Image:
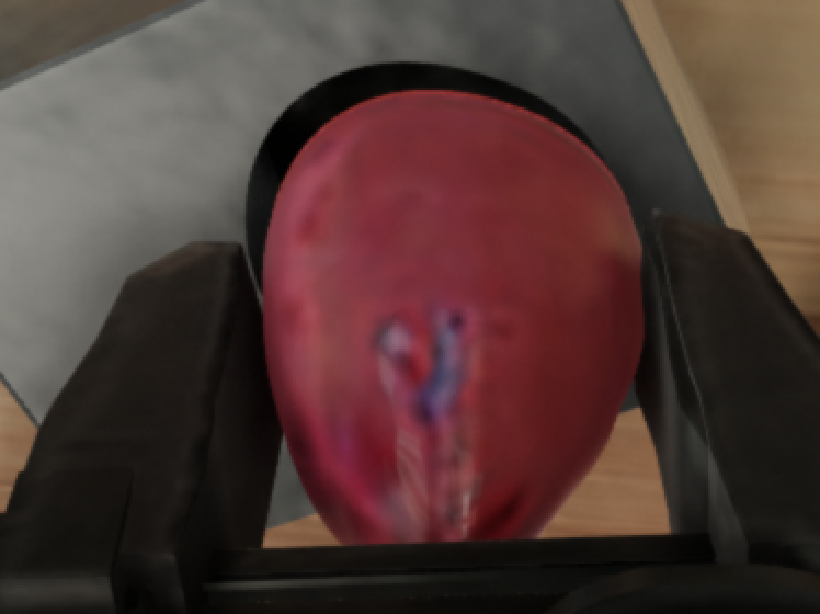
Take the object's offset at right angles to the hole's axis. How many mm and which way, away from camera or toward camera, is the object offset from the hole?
2.3 mm away from the camera.
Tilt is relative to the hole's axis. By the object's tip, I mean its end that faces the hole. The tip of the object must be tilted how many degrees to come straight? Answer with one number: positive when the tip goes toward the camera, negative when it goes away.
+4°
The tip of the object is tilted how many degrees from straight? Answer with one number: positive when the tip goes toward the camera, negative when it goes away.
-4°
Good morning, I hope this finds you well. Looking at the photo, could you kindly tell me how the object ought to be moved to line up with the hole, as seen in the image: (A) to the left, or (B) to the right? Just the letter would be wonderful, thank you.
A
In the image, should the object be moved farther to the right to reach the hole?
No
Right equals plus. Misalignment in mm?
2.0 mm
